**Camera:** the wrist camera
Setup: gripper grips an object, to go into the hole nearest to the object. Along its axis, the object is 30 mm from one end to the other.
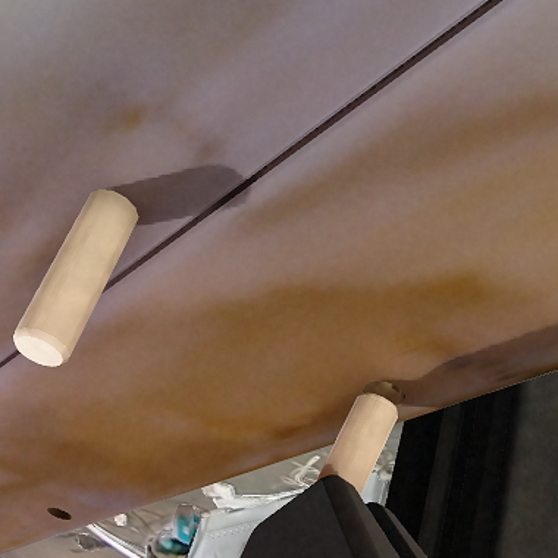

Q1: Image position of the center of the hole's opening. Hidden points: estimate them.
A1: [384, 393]

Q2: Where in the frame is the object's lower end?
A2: [379, 402]

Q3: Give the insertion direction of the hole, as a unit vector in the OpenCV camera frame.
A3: [0.24, -0.82, 0.52]

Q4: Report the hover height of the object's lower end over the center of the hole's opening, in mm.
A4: 1.7

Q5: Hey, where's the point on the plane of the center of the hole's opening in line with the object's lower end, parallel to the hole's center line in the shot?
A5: [382, 391]

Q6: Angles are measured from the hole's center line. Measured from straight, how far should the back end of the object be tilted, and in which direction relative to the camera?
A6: 14°, toward the camera

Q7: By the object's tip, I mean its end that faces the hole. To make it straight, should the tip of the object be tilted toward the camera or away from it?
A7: The tip should be tilted 14° away from the camera.

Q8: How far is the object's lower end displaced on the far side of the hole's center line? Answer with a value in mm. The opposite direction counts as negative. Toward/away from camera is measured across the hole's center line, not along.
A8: -0.4

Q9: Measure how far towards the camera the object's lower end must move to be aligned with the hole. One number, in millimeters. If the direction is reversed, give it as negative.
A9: -0.4

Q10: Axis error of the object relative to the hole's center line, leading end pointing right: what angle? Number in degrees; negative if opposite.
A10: 11
